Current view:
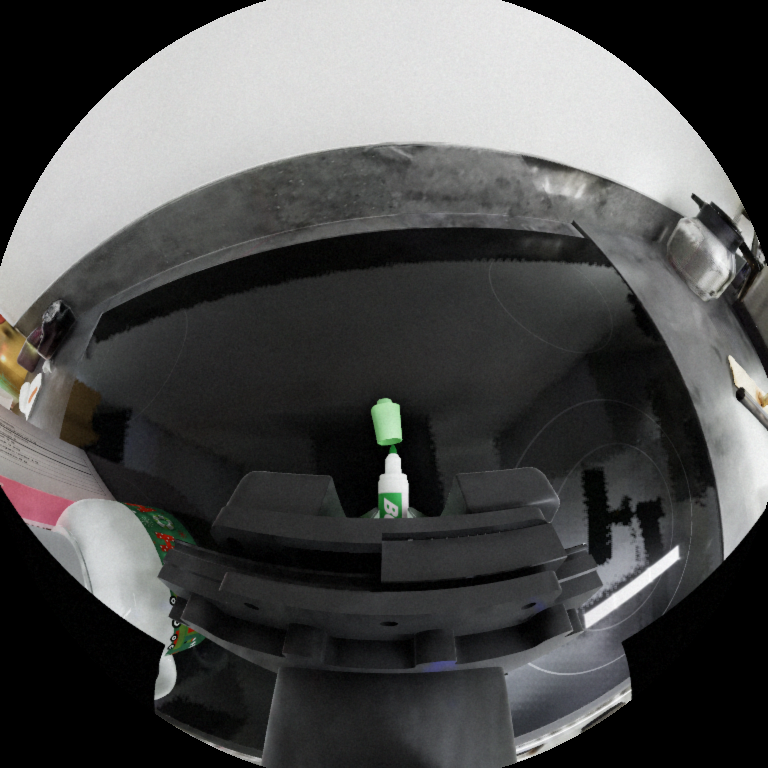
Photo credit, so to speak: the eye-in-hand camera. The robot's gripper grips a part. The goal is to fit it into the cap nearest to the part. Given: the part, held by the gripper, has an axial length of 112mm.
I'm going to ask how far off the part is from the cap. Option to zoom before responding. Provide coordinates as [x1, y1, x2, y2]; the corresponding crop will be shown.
[360, 400, 460, 500]
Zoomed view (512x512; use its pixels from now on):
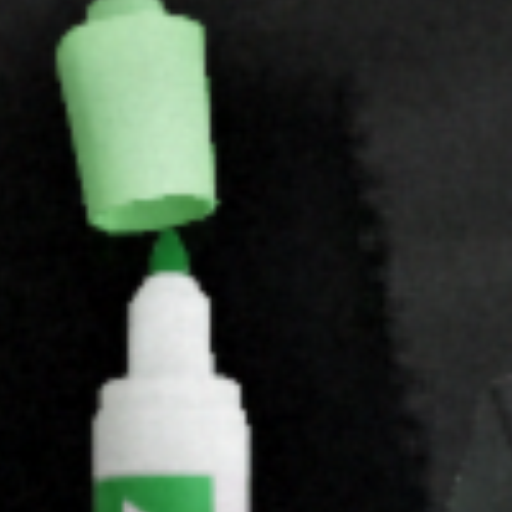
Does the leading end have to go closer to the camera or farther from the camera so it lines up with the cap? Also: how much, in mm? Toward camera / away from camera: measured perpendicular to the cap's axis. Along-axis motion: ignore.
Hard to tell from this view: somewhere between 6.0 mm closer and 4.0 mm farther. A closer look or another angle would help.
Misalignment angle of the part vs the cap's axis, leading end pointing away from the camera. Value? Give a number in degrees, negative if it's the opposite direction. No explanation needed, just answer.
2
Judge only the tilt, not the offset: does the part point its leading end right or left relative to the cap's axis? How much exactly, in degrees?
right, 7°
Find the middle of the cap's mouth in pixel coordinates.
(152, 213)
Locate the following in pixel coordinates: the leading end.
(168, 231)
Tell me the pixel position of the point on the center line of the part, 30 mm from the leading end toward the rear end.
(170, 479)
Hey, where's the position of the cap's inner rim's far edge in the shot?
(155, 228)
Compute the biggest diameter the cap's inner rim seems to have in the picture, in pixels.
116 px
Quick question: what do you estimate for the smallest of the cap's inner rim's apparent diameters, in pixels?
30 px
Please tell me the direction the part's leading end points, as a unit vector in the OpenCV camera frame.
[0.00, -0.87, 0.49]
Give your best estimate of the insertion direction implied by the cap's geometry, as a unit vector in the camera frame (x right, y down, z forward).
[-0.13, -0.88, 0.46]
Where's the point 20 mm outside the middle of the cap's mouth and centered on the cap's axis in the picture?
(176, 373)
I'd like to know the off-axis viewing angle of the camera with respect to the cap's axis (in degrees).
75°
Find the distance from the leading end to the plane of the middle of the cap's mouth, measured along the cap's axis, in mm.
2.9 mm
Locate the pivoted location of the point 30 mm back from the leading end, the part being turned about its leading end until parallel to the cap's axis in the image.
(205, 477)
